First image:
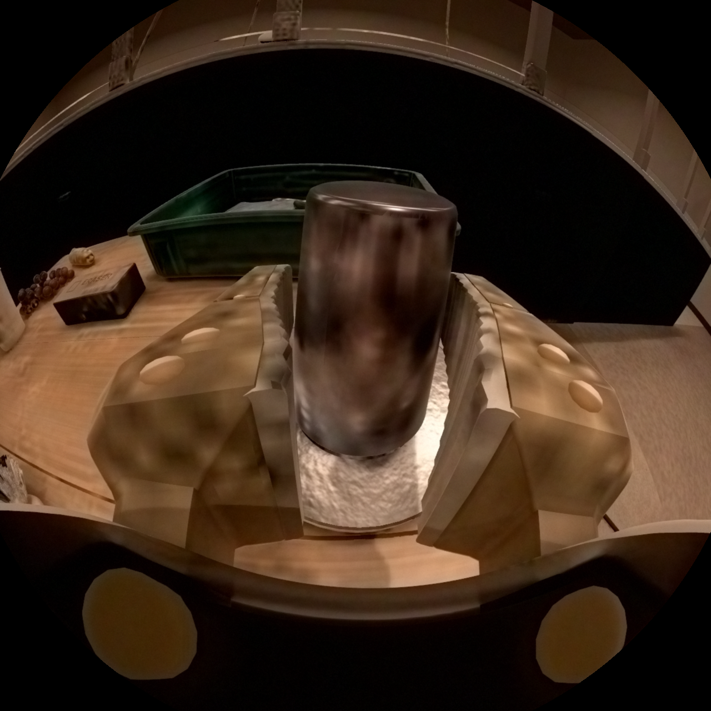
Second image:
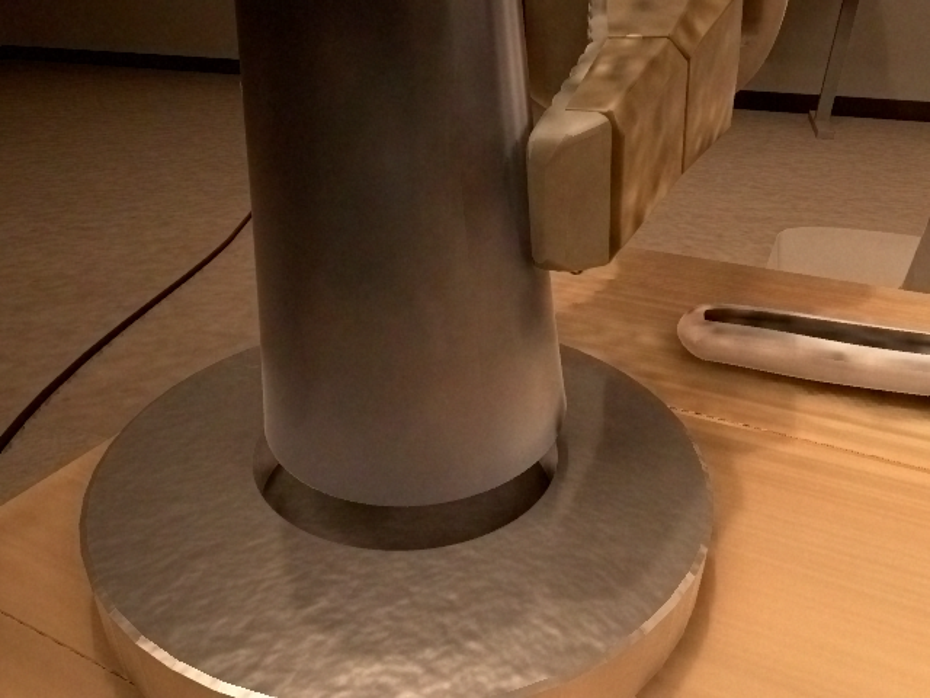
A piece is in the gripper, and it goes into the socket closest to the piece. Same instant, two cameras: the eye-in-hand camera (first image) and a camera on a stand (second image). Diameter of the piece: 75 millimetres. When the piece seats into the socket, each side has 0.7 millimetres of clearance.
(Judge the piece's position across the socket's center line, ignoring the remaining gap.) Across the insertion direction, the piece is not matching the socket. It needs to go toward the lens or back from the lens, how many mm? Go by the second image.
Toward the lens, 3.4 mm.
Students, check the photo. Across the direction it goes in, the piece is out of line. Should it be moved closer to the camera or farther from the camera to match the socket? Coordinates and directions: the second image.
Closer
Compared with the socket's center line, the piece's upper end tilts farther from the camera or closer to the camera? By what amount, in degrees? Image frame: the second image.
4° closer
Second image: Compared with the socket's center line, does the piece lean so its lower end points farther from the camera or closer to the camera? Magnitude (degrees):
4° farther
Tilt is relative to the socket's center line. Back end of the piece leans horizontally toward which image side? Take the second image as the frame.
Left
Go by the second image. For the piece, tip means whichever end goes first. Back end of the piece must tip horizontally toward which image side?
Right
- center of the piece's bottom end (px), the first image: (359, 394)
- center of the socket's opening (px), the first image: (358, 398)
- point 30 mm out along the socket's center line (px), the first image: (362, 366)
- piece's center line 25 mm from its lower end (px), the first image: (363, 362)
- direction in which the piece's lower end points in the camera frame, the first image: [-0.07, 0.72, 0.69]
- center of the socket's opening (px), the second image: (407, 443)
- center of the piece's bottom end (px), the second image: (416, 401)
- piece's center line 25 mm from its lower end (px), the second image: (408, 314)
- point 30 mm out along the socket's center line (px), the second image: (404, 337)
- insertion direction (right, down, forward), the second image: [-0.02, 0.89, 0.46]
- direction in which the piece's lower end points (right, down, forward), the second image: [0.03, 0.85, 0.53]
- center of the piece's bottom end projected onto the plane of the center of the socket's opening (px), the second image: (417, 435)
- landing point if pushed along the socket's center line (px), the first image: (357, 404)
